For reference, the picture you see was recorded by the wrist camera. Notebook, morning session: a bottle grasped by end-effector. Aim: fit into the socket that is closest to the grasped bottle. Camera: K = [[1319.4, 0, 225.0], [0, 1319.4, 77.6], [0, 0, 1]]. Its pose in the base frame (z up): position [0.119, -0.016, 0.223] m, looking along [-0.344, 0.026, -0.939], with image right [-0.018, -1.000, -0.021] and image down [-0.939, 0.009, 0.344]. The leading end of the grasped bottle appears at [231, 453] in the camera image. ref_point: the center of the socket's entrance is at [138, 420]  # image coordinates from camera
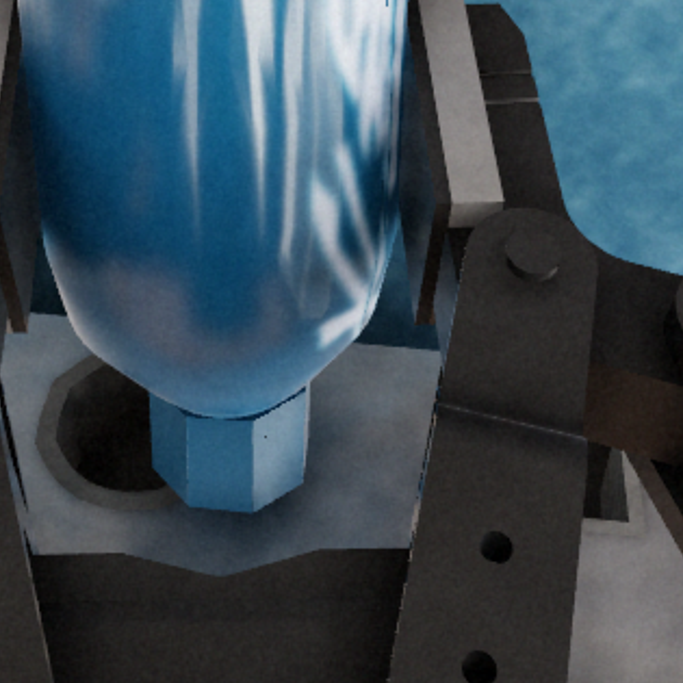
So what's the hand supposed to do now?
Tilt the bottle's rear end 9° nearer to the camera, pivoting on its leading end. Shift the bottle 12.5 mm to the left and 8.0 mm further from the camera. Then guide it straight in.

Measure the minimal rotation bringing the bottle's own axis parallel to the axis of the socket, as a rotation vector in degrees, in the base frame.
[0, -9, 0]

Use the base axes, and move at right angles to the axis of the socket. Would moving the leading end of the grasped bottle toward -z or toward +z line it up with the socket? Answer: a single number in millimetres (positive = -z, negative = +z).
+6.4

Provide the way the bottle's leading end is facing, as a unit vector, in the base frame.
[-0.99, 0.00, -0.16]

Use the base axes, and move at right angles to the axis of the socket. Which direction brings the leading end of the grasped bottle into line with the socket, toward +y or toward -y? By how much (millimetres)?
+y, 13.2 mm

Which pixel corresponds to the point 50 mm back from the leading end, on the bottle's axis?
[222, 140]

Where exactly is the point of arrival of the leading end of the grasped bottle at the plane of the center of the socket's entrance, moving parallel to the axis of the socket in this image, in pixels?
[231, 461]
